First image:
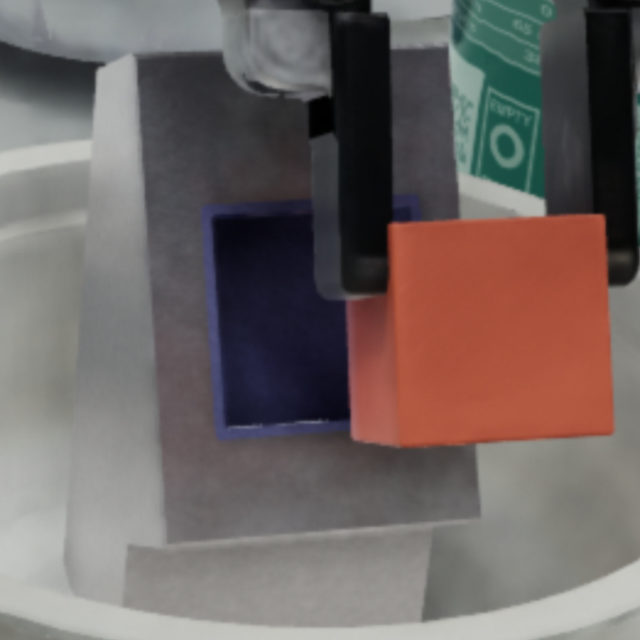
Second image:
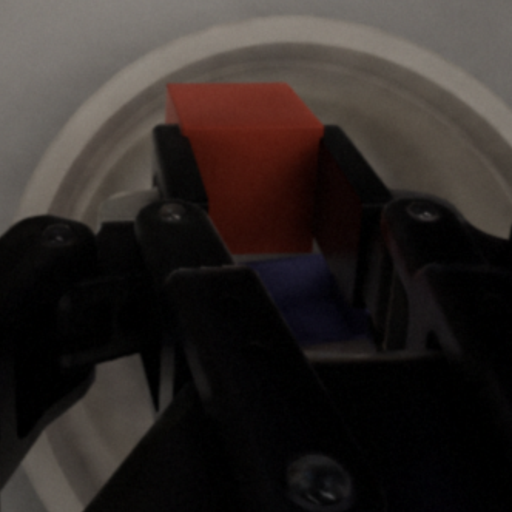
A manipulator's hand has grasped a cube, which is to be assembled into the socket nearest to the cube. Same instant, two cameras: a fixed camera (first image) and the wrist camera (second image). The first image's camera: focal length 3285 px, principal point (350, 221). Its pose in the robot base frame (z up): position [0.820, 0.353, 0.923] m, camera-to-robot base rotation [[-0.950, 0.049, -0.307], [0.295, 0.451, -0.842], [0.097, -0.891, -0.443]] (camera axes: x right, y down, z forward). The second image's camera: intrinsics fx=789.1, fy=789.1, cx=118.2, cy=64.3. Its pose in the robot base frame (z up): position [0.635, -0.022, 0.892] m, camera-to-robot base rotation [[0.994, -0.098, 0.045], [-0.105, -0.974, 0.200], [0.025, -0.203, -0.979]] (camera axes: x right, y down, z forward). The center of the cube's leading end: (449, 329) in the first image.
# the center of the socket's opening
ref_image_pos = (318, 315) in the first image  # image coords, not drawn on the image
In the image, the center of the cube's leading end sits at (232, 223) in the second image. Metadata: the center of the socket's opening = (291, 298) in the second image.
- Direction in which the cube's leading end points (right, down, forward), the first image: [-0.22, 0.01, 0.98]
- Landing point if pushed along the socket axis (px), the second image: (235, 295)
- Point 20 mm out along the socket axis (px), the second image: (291, 224)
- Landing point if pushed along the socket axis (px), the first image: (403, 334)
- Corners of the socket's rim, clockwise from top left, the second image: (215, 268), (333, 255), (379, 332), (242, 348)
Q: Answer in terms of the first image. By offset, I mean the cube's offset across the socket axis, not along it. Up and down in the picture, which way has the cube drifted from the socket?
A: Down
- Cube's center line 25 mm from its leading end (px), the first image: (496, 334)
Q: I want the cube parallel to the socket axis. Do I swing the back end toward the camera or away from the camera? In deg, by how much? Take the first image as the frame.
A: Away, 5°
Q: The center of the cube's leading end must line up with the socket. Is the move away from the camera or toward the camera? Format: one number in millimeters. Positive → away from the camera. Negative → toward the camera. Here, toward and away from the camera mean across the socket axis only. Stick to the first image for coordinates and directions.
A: -12.6
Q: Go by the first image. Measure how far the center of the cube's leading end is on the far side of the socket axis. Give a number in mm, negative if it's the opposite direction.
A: +12.6
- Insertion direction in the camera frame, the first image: [-0.30, 0.06, 0.95]
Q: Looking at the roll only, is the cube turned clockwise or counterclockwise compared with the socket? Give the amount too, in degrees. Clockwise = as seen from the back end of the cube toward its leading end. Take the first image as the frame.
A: Clockwise, 1°
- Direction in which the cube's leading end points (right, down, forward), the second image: [-0.01, 0.96, 0.27]
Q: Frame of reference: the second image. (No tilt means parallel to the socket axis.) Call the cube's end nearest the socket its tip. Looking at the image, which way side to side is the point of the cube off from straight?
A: Left
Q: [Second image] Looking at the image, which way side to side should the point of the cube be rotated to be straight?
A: Right
